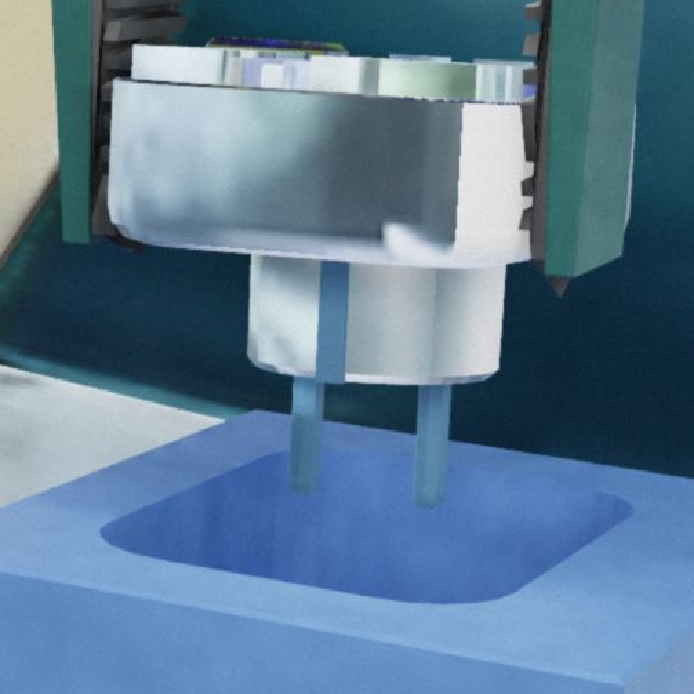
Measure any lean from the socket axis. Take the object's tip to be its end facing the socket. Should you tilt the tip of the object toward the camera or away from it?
away
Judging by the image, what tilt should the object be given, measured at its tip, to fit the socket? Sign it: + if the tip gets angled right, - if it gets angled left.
-1.8°
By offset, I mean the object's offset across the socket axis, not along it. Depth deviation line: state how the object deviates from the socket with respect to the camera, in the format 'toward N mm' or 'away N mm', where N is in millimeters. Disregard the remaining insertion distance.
away 6.2 mm
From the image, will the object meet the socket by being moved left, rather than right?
No
